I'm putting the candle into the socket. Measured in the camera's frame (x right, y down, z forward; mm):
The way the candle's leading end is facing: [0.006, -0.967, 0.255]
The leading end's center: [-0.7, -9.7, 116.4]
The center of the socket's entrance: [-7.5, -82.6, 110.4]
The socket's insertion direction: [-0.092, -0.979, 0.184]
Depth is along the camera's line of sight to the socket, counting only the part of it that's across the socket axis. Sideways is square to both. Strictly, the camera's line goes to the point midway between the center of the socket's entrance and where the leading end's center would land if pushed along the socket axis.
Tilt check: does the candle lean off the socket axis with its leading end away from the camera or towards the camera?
away

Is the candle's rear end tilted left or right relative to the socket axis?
left

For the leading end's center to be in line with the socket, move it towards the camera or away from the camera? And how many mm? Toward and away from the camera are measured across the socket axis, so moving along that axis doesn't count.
19 mm towards
